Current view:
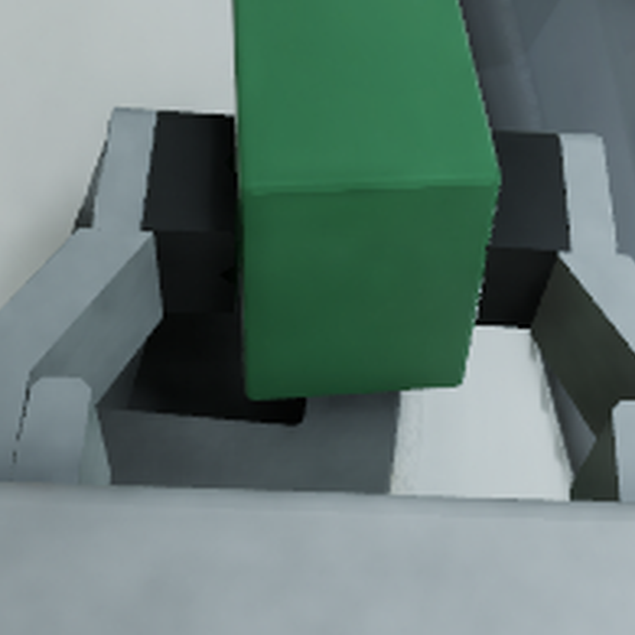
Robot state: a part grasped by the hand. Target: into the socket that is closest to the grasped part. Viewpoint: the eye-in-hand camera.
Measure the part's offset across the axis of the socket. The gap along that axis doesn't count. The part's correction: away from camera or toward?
Away from the camera.

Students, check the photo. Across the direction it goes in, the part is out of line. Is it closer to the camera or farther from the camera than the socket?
Closer
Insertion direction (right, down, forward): [-0.02, 0.72, 0.69]

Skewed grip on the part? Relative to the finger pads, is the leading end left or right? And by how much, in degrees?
Right, 1 deg
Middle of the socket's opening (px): (219, 285)
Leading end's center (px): (342, 271)

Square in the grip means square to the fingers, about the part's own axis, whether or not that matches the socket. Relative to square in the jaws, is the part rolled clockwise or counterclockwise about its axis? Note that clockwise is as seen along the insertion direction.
Counterclockwise
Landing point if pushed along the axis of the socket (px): (342, 289)

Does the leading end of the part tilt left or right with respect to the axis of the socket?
Left

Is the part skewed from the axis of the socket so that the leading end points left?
Yes
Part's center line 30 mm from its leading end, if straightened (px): (338, 100)

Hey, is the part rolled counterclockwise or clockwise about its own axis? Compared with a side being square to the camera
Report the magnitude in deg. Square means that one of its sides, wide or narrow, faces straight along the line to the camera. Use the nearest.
Counterclockwise, 8 deg

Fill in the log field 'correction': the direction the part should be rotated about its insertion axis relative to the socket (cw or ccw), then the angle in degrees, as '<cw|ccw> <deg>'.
cw 12

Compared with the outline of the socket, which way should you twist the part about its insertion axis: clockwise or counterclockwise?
Twist it clockwise.
